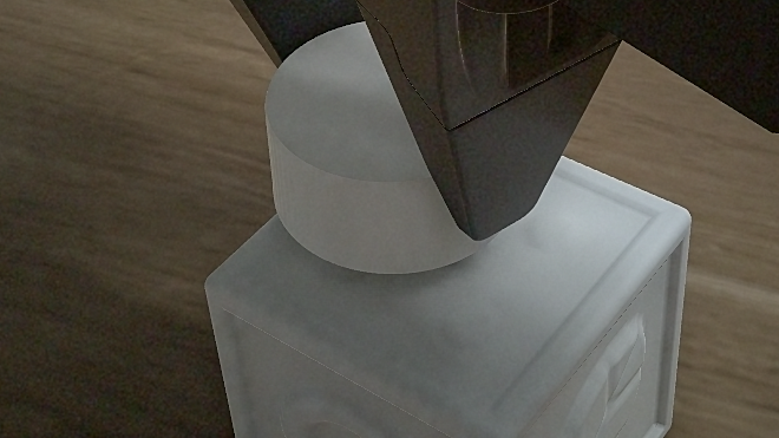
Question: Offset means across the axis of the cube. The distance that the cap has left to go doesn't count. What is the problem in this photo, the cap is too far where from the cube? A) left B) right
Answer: A
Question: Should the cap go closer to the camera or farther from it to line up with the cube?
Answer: Closer
